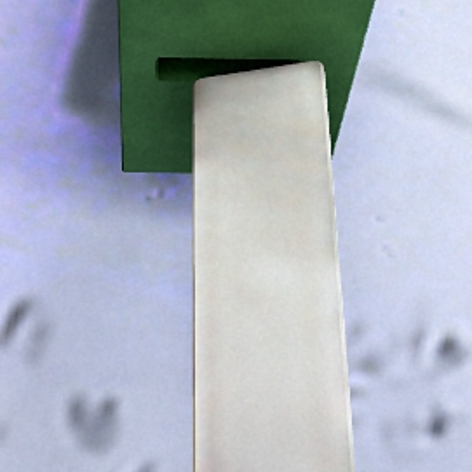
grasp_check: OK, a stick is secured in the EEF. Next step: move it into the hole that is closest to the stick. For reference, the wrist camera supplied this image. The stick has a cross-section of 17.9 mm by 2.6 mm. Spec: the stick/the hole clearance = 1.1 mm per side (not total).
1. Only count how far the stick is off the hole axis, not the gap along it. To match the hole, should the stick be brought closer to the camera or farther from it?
Farther

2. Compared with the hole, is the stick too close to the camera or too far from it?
Too close

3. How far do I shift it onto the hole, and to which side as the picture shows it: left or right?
4 mm to the left

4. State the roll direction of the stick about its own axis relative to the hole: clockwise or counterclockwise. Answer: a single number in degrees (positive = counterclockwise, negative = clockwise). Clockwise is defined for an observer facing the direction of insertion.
14

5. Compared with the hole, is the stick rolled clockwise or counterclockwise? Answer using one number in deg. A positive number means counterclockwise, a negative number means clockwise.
14

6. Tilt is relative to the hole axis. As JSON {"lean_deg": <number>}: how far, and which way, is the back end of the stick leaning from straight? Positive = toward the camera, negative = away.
{"lean_deg": 3}

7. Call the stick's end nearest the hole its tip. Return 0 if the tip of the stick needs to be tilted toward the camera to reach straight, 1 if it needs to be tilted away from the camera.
0

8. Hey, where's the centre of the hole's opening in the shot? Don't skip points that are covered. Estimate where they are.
(227, 70)

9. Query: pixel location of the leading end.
(257, 74)

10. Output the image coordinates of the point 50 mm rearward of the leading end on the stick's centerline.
(271, 403)

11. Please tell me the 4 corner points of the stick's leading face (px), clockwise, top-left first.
(191, 77), (322, 57), (324, 70), (195, 90)

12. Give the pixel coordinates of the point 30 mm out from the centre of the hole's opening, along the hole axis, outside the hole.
(231, 256)

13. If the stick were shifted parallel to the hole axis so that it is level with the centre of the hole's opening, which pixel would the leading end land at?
(257, 58)

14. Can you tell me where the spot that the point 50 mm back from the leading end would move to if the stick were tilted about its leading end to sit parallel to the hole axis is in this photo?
(269, 412)
